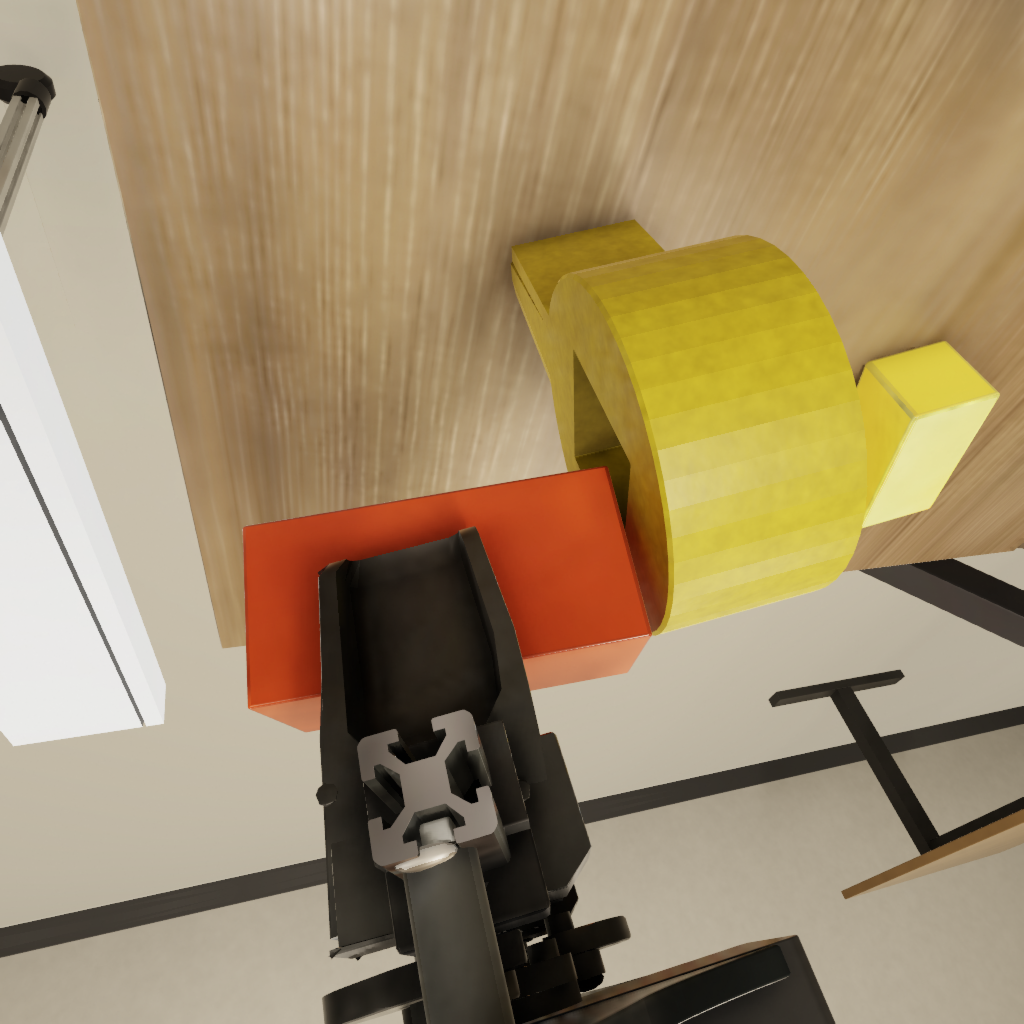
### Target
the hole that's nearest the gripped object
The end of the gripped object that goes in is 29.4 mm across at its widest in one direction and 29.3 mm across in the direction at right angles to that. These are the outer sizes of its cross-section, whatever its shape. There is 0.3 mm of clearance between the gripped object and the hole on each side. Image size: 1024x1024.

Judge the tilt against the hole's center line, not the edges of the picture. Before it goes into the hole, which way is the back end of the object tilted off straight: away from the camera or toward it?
The back end is tilted 2.5° away from the camera.
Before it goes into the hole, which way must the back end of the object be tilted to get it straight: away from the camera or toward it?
The back end must be tilted 2.5° toward the camera.
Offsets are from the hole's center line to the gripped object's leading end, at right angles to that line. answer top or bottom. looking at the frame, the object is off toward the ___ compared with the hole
bottom
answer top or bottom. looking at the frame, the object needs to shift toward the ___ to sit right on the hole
top
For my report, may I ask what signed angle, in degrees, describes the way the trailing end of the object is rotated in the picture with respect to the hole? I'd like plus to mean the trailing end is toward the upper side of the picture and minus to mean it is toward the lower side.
+4.7°
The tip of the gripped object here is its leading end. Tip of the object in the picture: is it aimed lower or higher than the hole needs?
lower
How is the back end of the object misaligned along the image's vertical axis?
Tilted up
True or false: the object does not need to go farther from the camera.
False
